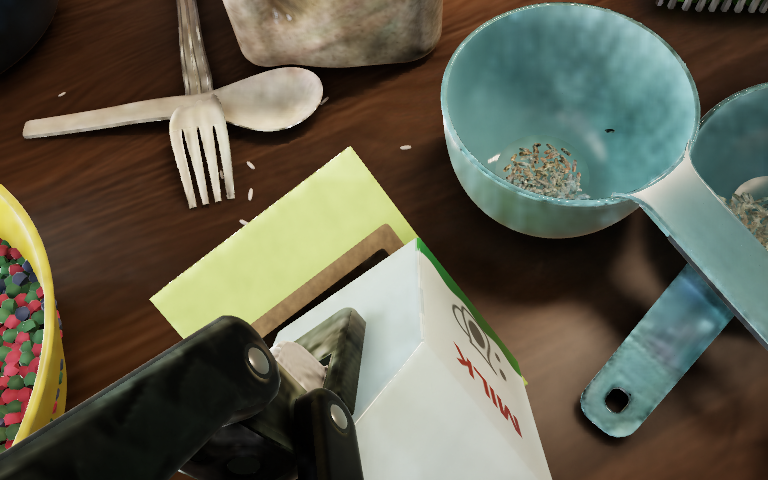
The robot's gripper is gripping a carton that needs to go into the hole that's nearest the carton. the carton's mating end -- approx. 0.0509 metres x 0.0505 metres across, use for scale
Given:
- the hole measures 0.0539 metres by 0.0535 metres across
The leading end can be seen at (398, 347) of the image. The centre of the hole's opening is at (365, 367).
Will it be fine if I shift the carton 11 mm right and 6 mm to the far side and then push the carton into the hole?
Not yet. That move goes the wrong way. Swing the carton's back end 11.2° right and 11.8° to the near side, pivoting on its leading end. Move the carton 11 mm left and 6 mm to the far side. Then slide it straight in.
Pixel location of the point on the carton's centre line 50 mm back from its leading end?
(398, 468)
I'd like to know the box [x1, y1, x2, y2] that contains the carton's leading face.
[277, 234, 519, 444]
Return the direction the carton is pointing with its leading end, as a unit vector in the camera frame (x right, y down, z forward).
[0.02, -0.37, 0.93]
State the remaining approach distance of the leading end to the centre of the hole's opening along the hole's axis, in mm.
10 mm
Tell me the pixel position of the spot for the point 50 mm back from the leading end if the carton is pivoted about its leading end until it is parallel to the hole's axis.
(428, 416)
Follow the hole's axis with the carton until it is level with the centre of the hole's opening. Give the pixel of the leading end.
(394, 337)
